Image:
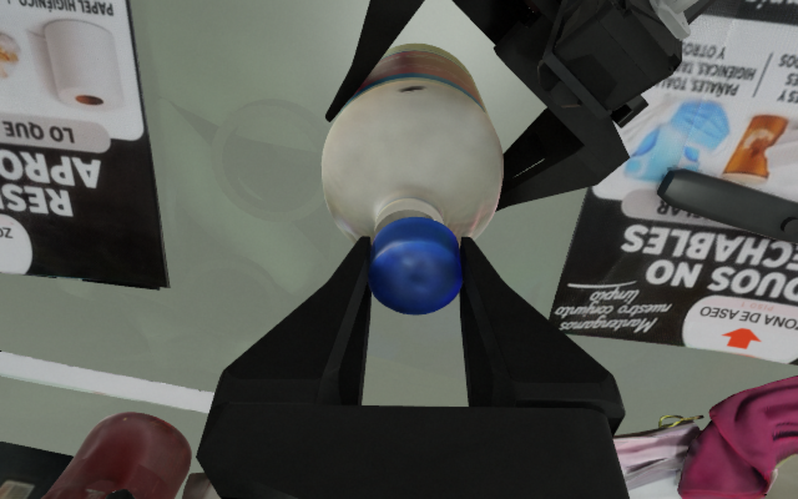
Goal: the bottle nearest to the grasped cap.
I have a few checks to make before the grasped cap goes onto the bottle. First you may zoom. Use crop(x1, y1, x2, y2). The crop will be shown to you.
crop(350, 200, 490, 340)
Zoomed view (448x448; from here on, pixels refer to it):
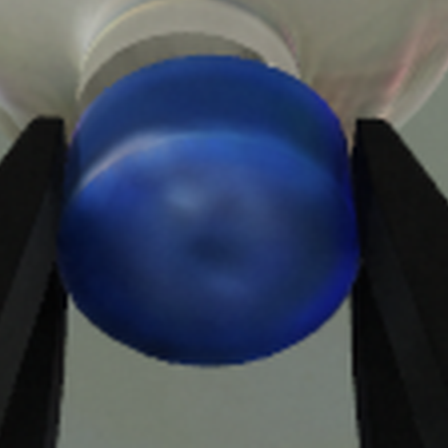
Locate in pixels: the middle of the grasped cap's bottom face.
(208, 170)
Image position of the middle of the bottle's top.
(187, 137)
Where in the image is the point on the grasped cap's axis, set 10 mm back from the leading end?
(208, 235)
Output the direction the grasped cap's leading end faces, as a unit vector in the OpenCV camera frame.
[0.03, -0.62, 0.78]
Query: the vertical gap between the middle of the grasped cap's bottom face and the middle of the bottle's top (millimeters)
7.1
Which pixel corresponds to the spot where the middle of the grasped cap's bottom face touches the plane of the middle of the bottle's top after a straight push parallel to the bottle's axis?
(209, 136)
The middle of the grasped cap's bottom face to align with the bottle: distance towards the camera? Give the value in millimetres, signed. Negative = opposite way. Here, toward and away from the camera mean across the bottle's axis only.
-0.2
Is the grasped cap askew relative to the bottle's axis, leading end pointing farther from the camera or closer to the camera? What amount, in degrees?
9 degrees closer
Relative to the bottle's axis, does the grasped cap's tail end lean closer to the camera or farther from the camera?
Farther
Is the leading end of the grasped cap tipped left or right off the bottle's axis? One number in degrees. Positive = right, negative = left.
0
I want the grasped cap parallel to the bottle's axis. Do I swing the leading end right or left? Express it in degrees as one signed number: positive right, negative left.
0
